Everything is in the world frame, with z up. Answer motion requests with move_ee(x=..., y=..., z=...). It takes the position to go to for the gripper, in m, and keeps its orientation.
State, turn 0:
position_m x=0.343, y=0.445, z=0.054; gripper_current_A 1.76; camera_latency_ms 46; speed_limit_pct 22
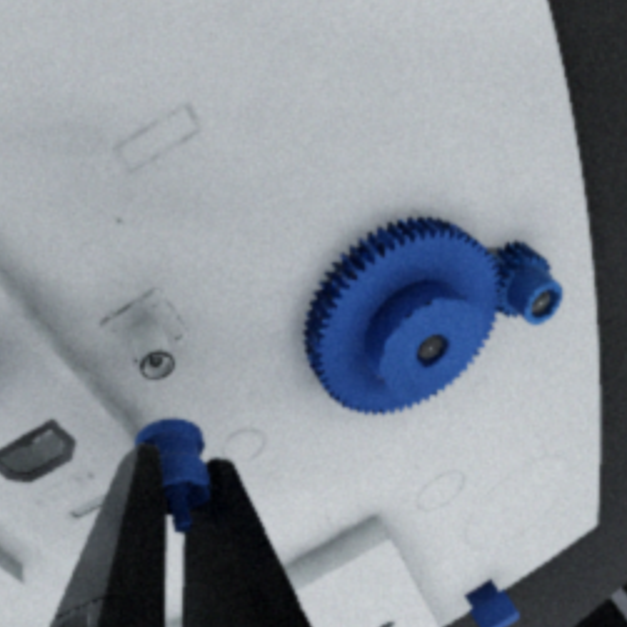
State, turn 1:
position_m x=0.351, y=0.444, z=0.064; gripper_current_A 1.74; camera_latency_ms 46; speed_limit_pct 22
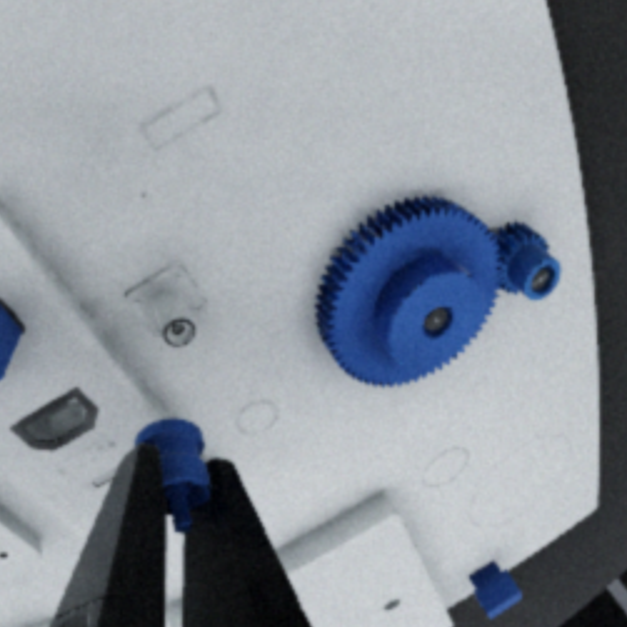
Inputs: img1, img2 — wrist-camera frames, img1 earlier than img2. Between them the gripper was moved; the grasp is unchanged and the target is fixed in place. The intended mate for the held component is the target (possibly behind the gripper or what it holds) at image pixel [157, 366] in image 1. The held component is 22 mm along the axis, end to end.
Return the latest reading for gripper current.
1.74 A
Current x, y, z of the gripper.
x=0.351, y=0.444, z=0.064
